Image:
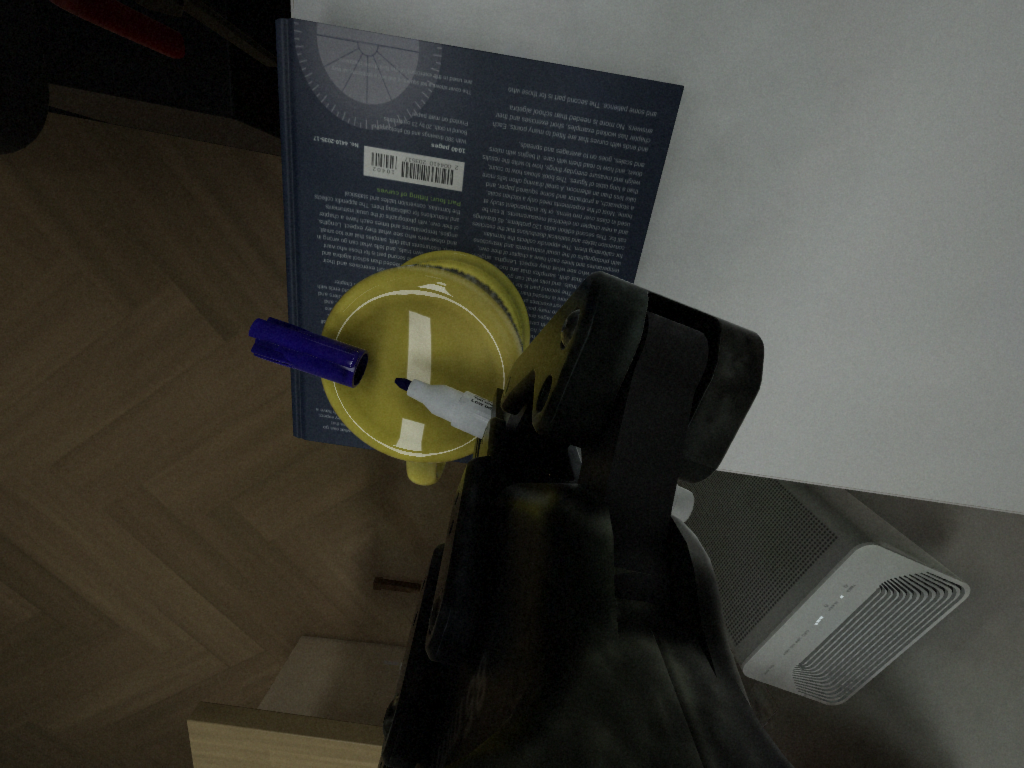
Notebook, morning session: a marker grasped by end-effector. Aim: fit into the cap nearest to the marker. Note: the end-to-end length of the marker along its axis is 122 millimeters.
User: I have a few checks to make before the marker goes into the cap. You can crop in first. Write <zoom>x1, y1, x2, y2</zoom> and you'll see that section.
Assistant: <zoom>310, 300, 470, 460</zoom>
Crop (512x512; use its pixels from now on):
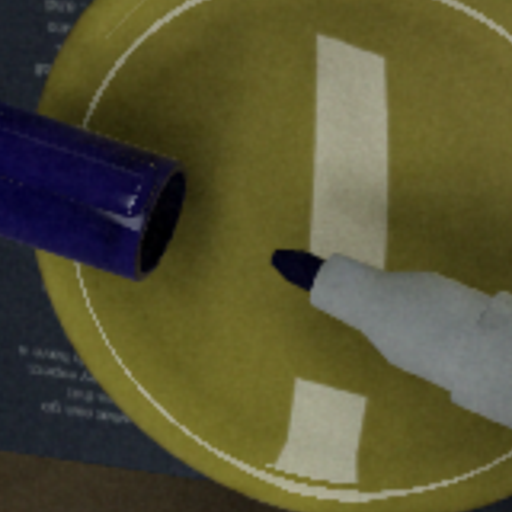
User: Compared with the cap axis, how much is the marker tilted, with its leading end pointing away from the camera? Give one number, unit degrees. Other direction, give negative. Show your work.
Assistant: If it were straight, the marker would be seen about 81° from end-on
It's seen about 70° from end-on
Its rear end leans 81 - 70 = 11° closer to the camera, so its leading end points farther from the camera
=> 11
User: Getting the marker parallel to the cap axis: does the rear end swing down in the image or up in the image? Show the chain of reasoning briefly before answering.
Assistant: Leading end at (271, 255)
30 mm back along its center line: (489, 351)
If it were straight, that would be at (500, 331)
The difference has a component of 22.0 px down in the image
At about 8.03 px/mm, that's 22.0 / 8.03 = 2.7 mm
Its rear end leans asin(2.7 / 30) = 5° that way, so its leading end points up in the image
=> up
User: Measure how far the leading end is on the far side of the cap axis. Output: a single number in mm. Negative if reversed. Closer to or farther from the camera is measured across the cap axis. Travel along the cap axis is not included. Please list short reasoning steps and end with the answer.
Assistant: Leading end at (271, 255), cap at (162, 222)
Gap along the axis ≈ 13.2 mm
Pushed straight in, it lands at (166, 220)
Its miss has a component of 3.3 px farther from the camera
Scale that way ≈ 2.02 px/mm
Offset = 3.3 / 2.02 = 1.6 mm
=> 1.6
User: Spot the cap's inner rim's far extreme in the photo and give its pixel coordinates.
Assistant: (174, 226)
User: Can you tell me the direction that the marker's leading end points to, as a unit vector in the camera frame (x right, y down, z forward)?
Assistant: [-0.92, -0.39, 0.08]
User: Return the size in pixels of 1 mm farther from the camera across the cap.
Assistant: 2.0
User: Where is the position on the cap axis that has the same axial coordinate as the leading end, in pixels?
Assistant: (268, 257)
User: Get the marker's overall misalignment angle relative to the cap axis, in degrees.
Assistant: 13°
